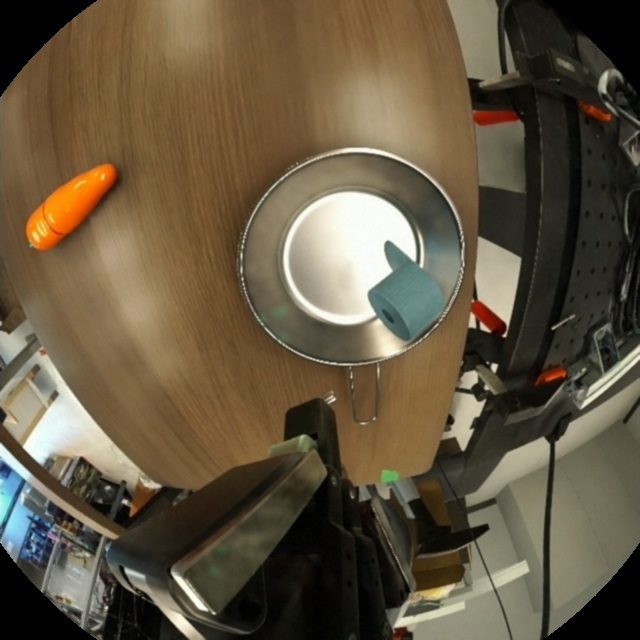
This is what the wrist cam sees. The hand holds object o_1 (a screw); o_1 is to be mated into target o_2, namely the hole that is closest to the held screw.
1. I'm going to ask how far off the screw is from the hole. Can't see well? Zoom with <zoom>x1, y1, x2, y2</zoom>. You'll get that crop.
<zoom>310, 290, 460, 440</zoom>
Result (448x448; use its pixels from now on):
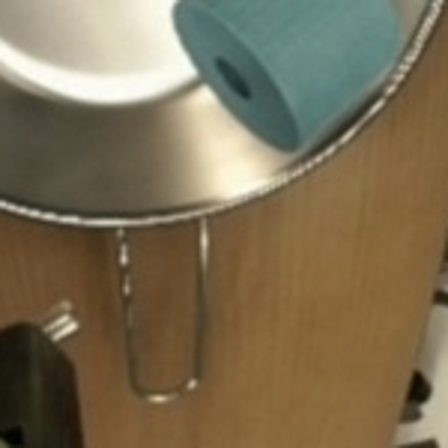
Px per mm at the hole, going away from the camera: 1.8
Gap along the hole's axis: 44.2 mm
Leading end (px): [73, 314]
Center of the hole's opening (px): [233, 79]
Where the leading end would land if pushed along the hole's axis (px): [276, 145]
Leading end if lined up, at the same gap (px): [21, 250]

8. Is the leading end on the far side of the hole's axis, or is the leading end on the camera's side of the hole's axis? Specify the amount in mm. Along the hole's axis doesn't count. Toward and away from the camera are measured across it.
Far side, 5.4 mm

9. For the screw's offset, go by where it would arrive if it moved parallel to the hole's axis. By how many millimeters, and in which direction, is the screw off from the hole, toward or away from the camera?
5.4 mm away from the camera
